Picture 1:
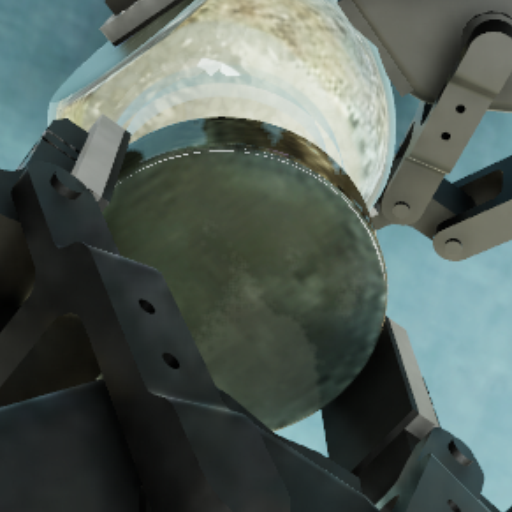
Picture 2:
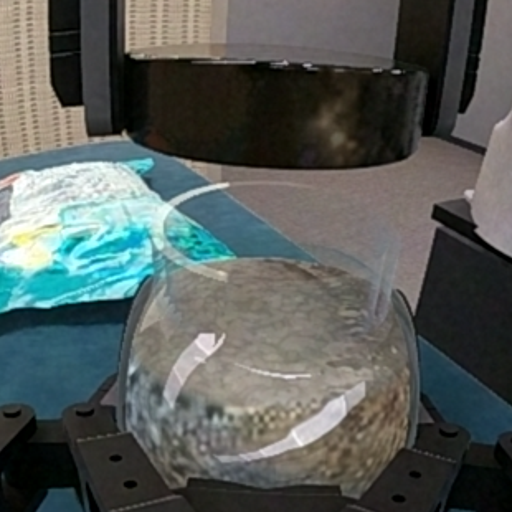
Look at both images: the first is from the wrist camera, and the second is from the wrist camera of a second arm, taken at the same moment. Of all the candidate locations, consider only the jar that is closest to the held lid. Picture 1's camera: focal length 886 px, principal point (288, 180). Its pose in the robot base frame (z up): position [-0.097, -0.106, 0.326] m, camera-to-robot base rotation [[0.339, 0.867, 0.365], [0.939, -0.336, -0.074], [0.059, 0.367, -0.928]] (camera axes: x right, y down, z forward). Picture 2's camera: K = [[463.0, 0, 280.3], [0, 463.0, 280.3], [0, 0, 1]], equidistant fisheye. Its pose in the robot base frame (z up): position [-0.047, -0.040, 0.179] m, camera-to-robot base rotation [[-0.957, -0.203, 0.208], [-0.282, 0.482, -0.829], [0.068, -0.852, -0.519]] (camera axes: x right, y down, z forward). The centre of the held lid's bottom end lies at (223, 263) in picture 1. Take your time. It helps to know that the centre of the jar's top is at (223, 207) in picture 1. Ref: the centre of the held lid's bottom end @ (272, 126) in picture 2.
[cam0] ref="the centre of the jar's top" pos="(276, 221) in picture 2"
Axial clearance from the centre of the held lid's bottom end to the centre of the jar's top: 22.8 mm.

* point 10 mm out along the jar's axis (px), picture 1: (222, 225)
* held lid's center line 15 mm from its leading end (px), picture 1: (223, 298)
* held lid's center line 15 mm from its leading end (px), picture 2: (276, 61)
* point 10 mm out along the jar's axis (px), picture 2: (279, 182)
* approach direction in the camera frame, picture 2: [-0.07, 0.85, 0.52]
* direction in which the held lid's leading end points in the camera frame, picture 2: [-0.06, 0.85, 0.52]
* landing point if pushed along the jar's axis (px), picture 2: (266, 218)
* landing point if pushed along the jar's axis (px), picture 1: (224, 219)
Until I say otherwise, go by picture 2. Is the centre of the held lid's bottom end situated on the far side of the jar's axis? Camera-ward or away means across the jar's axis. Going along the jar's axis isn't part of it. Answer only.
yes
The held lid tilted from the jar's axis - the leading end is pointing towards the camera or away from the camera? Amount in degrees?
0°
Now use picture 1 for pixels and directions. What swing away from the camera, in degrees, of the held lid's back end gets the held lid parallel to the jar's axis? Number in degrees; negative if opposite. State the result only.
0
